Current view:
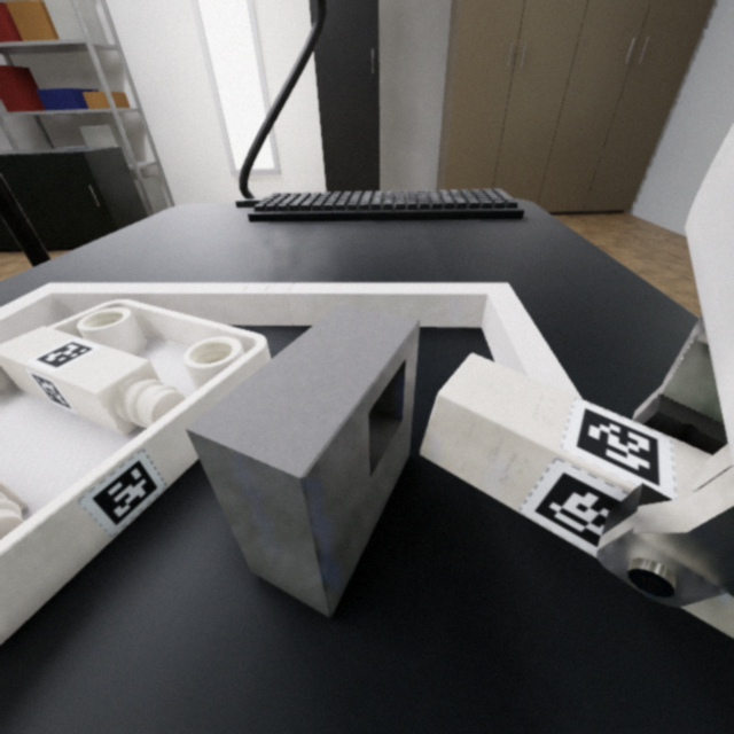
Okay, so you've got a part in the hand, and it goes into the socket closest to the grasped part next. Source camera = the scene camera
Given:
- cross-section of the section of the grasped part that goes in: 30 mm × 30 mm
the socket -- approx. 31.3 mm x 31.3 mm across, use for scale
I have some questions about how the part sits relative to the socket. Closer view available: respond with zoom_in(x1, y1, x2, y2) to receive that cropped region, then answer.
zoom_in(294, 200, 734, 640)
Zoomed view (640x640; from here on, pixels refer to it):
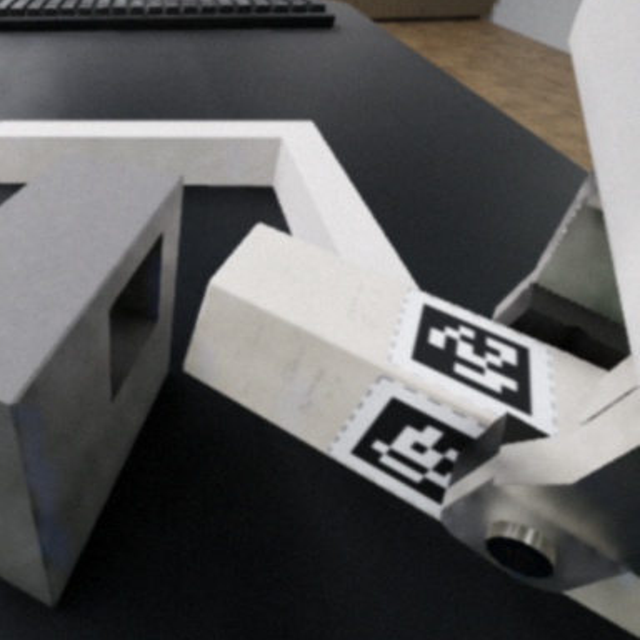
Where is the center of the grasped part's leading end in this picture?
[220, 295]
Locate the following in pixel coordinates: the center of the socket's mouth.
[137, 316]
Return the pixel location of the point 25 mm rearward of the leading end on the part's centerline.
[318, 344]
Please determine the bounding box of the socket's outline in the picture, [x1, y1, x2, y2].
[108, 230, 163, 405]
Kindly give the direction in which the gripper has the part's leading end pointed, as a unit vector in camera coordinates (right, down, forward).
[-0.82, -0.41, 0.40]
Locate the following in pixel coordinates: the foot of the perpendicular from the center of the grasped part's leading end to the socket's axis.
[203, 337]
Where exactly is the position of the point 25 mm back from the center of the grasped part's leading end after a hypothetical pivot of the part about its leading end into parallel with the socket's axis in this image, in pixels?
[325, 324]
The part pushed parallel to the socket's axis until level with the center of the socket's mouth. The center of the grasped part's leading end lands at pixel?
[158, 277]
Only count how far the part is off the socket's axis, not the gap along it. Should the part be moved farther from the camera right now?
No
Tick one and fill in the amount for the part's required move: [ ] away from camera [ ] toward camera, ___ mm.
Toward camera, 9 mm
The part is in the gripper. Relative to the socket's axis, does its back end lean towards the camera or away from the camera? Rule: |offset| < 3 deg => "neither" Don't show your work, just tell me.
neither
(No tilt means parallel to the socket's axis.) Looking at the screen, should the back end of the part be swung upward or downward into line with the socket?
upward
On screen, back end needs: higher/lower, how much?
Higher, 11.1°
